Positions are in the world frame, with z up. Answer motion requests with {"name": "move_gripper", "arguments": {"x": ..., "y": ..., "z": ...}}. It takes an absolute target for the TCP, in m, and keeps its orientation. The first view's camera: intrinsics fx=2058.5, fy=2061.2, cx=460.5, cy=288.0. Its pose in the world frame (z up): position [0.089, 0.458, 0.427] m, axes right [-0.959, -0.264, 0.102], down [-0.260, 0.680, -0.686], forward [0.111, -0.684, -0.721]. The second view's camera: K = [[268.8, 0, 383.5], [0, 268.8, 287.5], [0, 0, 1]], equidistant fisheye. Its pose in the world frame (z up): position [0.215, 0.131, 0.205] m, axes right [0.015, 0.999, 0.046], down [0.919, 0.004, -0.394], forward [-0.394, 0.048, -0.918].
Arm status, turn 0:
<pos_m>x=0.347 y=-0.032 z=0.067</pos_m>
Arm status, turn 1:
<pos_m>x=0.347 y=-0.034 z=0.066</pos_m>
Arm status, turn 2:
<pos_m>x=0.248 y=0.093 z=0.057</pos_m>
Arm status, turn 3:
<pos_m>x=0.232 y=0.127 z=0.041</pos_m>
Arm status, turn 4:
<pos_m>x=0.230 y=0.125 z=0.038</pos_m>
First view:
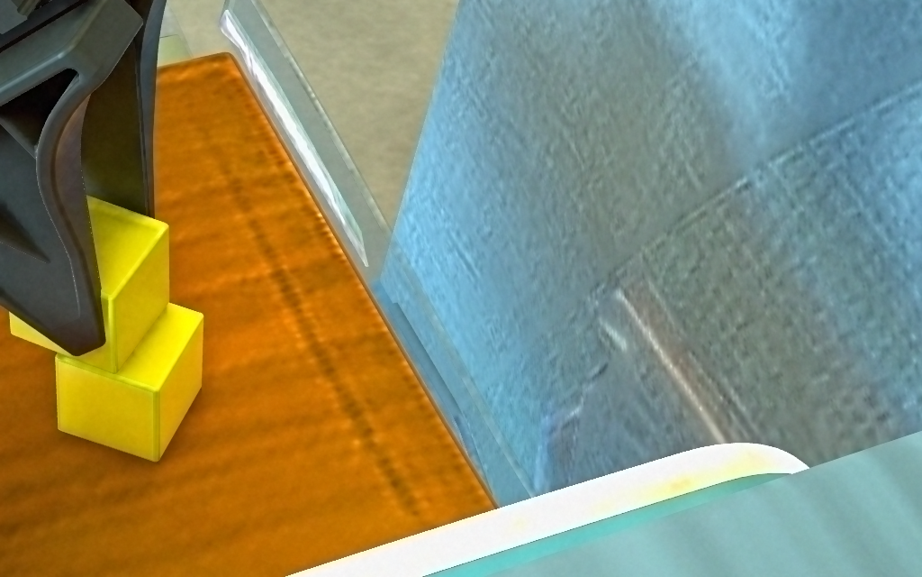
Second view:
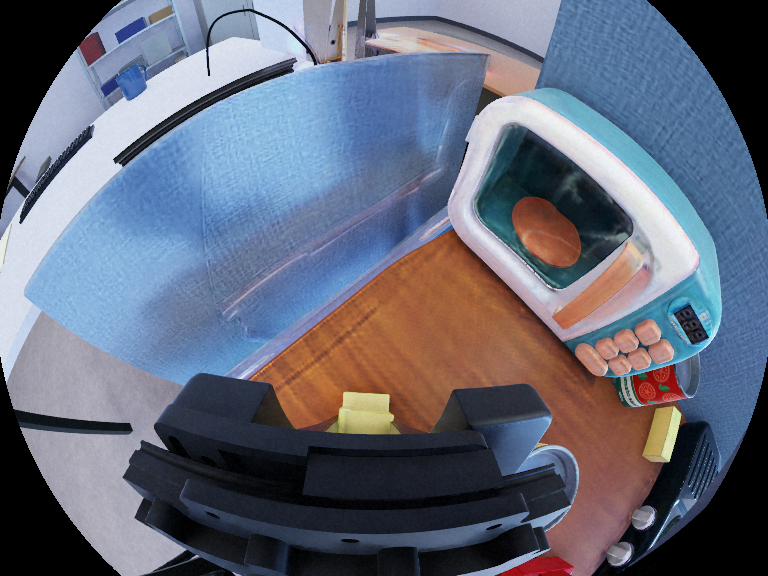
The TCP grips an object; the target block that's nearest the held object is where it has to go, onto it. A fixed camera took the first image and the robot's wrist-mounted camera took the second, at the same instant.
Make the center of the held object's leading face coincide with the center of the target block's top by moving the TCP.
{"name": "move_gripper", "arguments": {"x": 0.219, "y": 0.126, "z": 0.037}}

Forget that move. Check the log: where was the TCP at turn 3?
x=0.232 y=0.127 z=0.041

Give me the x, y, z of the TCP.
x=0.230 y=0.125 z=0.038

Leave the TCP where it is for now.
{"name": "move_gripper", "arguments": {"x": 0.230, "y": 0.125, "z": 0.038}}
